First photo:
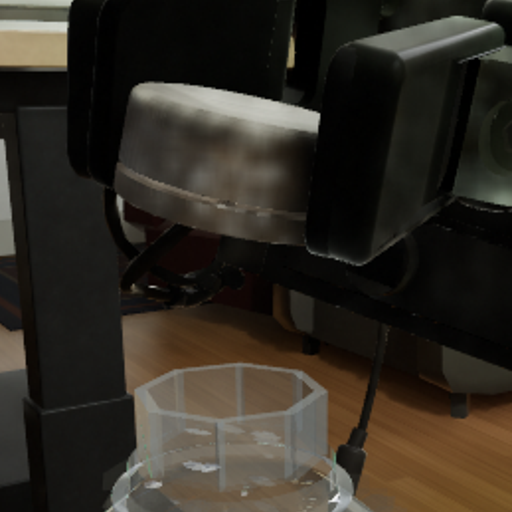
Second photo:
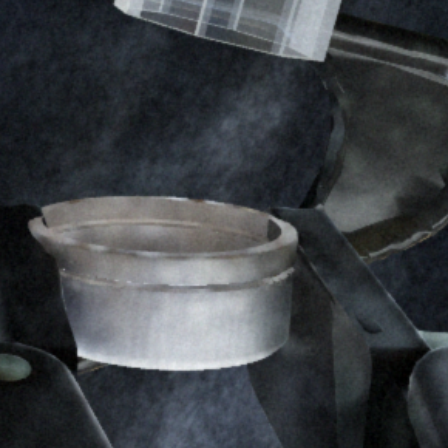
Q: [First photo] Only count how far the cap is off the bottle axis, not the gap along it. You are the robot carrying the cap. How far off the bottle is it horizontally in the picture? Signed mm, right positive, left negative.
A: +1.0 mm
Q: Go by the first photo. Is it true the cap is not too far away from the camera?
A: No
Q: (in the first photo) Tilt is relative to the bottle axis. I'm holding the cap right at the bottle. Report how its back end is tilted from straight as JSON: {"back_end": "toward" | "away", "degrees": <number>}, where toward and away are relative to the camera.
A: {"back_end": "toward", "degrees": 5}
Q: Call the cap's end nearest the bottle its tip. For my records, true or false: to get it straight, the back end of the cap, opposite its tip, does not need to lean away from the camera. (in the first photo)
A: False
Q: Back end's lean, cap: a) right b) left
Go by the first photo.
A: a
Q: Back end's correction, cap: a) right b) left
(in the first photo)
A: b
